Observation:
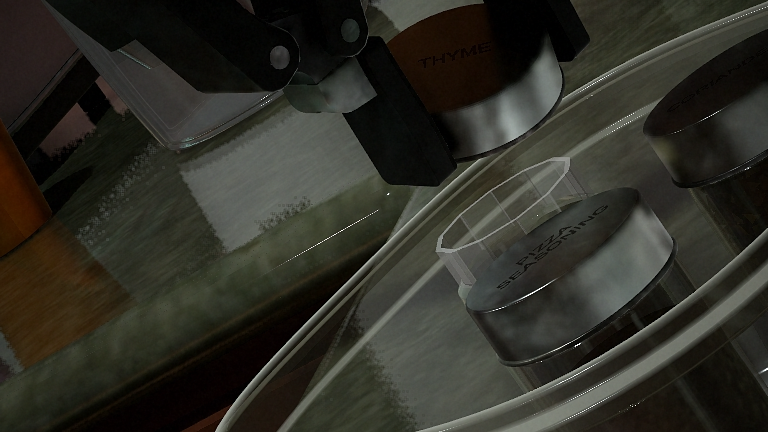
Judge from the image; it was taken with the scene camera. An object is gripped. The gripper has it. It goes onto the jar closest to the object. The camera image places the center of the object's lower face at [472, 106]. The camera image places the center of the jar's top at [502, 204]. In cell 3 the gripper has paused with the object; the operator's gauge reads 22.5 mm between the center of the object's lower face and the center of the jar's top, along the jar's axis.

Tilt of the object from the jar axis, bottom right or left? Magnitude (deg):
Left, 13°
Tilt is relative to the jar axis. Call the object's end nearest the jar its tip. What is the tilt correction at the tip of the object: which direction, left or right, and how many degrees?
Right, 13°
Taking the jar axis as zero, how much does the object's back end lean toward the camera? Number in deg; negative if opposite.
+22
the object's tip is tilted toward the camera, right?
no
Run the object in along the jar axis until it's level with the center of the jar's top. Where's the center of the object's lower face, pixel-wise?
[526, 184]
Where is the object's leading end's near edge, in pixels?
[496, 154]
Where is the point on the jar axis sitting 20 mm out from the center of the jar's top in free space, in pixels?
[454, 134]
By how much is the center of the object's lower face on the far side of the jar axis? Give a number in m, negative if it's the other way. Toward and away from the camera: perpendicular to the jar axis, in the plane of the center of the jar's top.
+0.003
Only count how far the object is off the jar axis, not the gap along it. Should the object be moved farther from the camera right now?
No
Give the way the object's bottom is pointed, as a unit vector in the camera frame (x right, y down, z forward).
[0.30, 0.77, 0.56]
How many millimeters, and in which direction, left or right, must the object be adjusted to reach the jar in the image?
7 mm, left
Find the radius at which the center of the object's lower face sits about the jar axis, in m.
0.008 m
